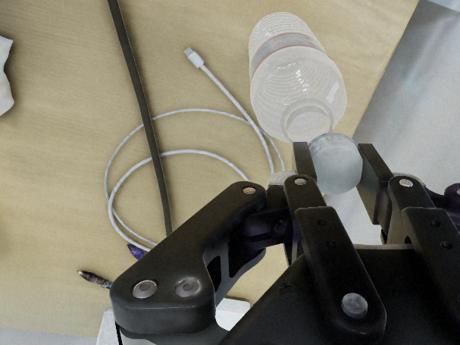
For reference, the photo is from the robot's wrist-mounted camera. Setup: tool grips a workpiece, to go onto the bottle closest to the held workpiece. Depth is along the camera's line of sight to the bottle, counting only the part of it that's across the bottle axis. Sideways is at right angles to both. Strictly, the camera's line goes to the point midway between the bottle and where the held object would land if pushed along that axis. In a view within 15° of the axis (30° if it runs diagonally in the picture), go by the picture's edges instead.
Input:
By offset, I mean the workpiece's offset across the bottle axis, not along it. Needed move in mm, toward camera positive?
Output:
4 mm
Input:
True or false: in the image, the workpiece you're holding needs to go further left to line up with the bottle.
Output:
True
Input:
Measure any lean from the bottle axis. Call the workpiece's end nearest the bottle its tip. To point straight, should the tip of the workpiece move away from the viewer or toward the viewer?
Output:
toward
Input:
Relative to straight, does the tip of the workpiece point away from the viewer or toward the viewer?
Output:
away
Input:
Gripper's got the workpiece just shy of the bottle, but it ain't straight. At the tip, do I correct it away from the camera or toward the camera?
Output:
Toward
